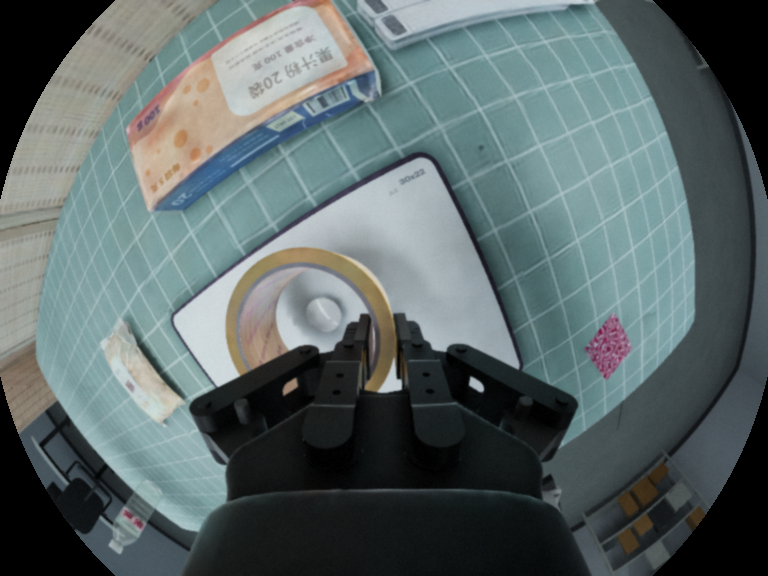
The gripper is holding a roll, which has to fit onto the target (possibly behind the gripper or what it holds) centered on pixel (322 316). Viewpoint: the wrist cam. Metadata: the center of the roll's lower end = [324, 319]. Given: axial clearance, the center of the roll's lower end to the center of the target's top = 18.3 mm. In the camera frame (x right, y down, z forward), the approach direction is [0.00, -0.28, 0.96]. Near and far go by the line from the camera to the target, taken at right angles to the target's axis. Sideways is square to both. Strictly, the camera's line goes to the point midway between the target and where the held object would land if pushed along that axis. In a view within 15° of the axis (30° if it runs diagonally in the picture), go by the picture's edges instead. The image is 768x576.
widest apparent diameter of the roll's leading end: 131 px
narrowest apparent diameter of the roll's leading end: 124 px
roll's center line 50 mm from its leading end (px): [305, 337]
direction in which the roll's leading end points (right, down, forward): [-0.01, -0.08, 1.00]
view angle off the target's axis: 26°
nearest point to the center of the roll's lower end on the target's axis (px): [317, 326]
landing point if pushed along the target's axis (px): [329, 310]
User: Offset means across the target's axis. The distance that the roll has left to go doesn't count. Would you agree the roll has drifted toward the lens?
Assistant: Yes
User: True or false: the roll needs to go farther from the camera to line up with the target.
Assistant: True
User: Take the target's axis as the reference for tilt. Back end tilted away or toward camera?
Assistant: toward
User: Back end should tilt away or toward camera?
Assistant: away
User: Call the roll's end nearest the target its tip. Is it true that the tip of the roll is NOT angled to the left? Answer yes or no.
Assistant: yes
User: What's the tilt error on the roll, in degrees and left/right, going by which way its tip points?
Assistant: 5° right
